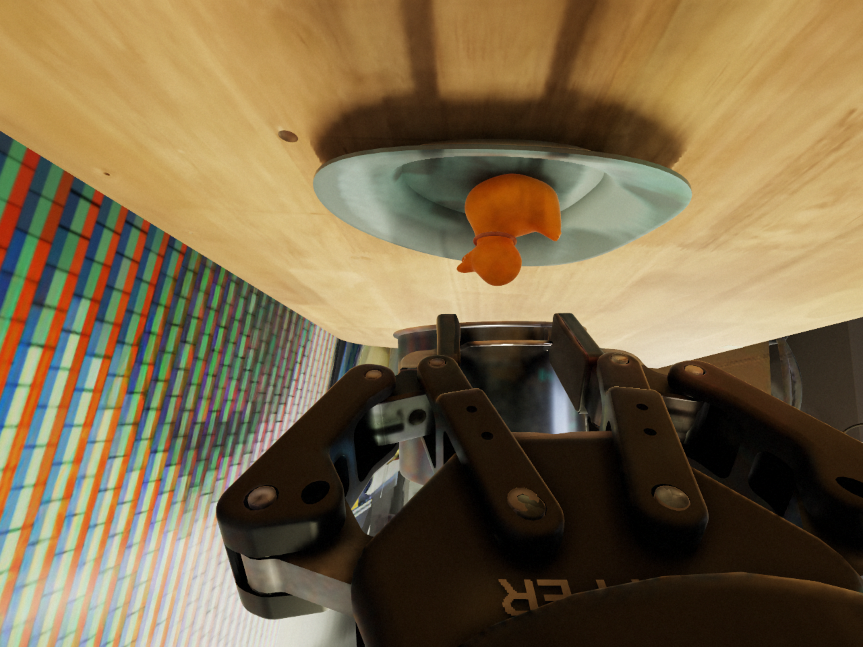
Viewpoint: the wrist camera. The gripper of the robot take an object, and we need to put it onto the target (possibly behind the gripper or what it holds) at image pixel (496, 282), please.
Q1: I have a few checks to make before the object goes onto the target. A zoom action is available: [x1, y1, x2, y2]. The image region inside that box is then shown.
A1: [340, 160, 620, 440]
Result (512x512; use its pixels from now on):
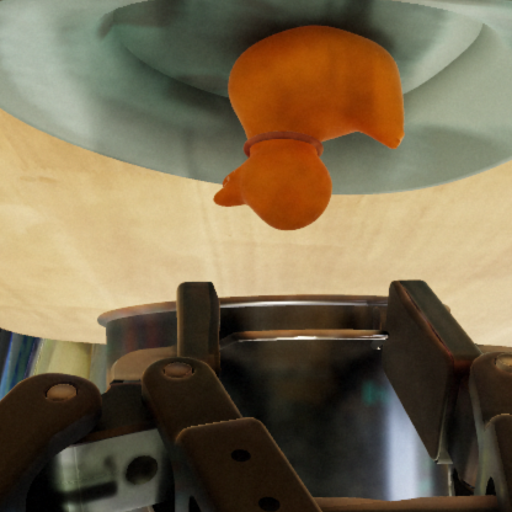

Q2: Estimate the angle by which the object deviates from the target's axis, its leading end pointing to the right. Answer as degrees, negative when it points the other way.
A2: -5

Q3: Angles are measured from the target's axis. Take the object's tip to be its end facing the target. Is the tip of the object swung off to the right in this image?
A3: No.

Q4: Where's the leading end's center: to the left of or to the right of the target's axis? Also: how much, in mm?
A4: 3.2 mm left

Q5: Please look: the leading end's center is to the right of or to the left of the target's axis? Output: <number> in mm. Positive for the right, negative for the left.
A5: -3.2

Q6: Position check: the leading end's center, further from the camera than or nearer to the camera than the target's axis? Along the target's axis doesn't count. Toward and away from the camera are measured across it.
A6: Further

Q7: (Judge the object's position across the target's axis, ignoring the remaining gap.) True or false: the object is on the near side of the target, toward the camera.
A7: False

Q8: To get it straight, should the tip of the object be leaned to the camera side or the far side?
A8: Lean it 6° to the far side.

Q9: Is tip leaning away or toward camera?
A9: toward

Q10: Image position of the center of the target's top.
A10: (286, 224)

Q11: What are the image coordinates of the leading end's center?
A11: (268, 314)

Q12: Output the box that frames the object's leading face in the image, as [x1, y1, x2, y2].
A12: [97, 292, 449, 329]

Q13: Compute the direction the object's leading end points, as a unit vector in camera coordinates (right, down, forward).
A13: [-0.02, -0.99, 0.12]

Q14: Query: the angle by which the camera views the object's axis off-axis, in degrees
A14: 84

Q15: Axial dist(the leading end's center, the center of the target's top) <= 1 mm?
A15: No

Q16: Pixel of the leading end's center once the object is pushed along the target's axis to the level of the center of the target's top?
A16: (273, 235)
